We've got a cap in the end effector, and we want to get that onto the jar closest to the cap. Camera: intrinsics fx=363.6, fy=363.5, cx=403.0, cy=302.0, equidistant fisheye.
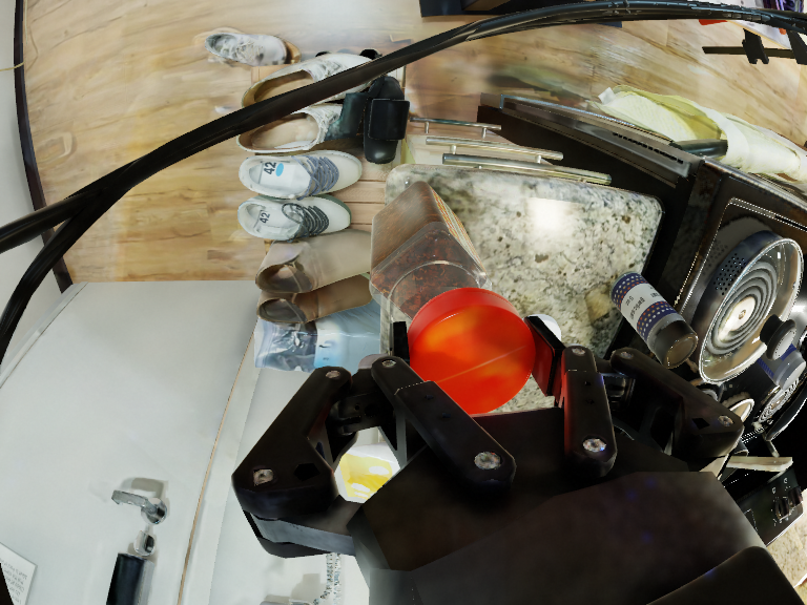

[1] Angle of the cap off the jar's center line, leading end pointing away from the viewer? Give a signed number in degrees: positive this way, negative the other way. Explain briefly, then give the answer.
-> If it were straight, the cap would be seen about 43° from end-on
It's seen about 30° from end-on
Its rear end leans 43 - 30 = 13° toward the viewer, so its leading end points away from the viewer
=> 13
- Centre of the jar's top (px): (441, 328)
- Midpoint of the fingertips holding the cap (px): (464, 336)
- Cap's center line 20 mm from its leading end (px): (473, 364)
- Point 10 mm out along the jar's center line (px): (444, 342)
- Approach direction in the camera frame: [-0.07, -0.57, 0.82]
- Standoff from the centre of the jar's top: 14.0 mm
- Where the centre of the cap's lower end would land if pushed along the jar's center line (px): (459, 324)
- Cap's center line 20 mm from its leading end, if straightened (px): (474, 373)
